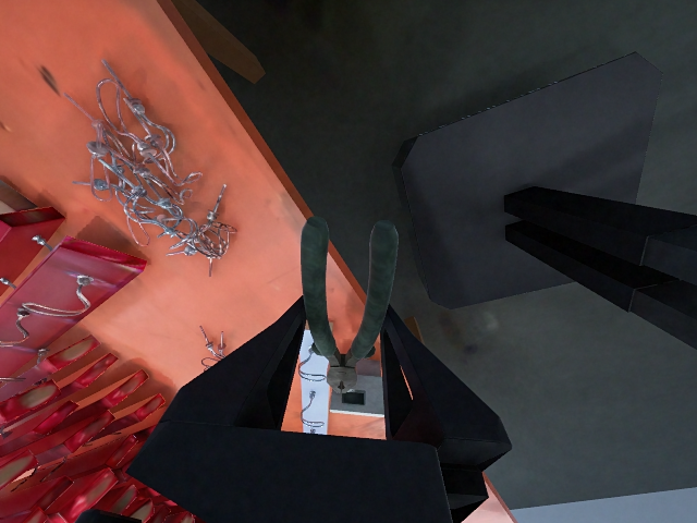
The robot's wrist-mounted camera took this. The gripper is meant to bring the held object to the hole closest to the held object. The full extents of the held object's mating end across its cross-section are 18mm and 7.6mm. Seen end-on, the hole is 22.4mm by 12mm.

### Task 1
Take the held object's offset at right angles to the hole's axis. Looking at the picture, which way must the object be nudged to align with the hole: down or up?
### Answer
Down
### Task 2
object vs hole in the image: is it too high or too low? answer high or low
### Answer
high
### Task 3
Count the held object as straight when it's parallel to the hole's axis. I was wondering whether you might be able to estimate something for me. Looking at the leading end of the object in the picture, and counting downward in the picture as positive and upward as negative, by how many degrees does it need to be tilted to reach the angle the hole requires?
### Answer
-11°
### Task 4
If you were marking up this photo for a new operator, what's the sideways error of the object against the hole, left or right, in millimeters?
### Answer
Left, 12 mm
